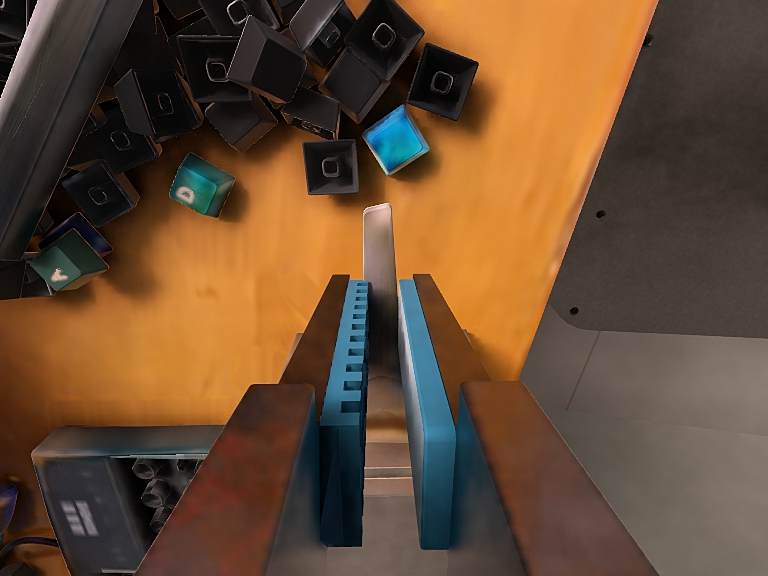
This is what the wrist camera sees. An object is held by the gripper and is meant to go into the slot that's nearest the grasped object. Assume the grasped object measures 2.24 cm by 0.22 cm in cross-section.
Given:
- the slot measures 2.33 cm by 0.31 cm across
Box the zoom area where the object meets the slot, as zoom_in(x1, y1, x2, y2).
zoom_in(210, 106, 680, 576)
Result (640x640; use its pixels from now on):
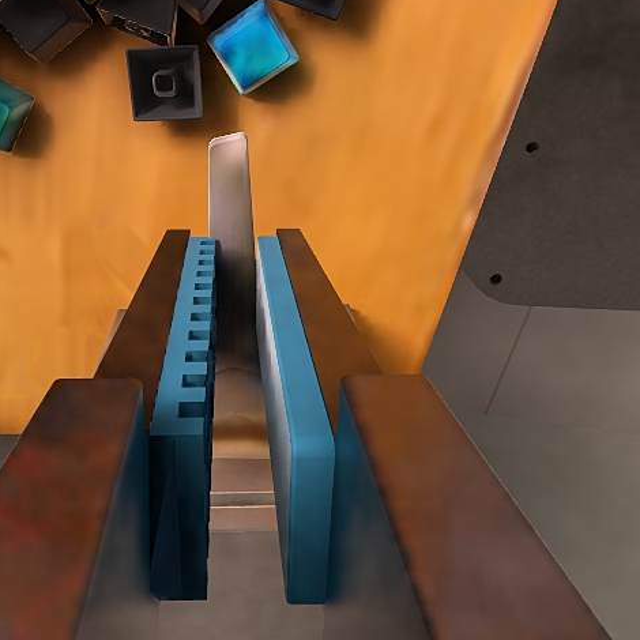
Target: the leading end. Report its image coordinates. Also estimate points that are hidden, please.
[238, 457]
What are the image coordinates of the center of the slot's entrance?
[238, 499]
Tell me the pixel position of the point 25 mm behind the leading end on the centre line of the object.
[236, 344]
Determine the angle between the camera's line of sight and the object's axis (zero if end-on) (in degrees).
44
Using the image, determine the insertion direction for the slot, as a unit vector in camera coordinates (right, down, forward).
[0.03, 0.91, 0.41]
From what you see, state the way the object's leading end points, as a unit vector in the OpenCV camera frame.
[0.01, 0.90, 0.43]
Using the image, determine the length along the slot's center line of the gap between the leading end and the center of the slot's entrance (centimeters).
1.24
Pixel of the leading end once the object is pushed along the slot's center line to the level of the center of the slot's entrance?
[240, 506]
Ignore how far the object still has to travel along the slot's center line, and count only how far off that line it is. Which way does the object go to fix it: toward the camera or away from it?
Away from the camera, 1.5 mm.
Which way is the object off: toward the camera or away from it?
Toward the camera, 1.5 mm.
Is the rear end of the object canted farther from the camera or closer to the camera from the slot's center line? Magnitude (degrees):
1° closer
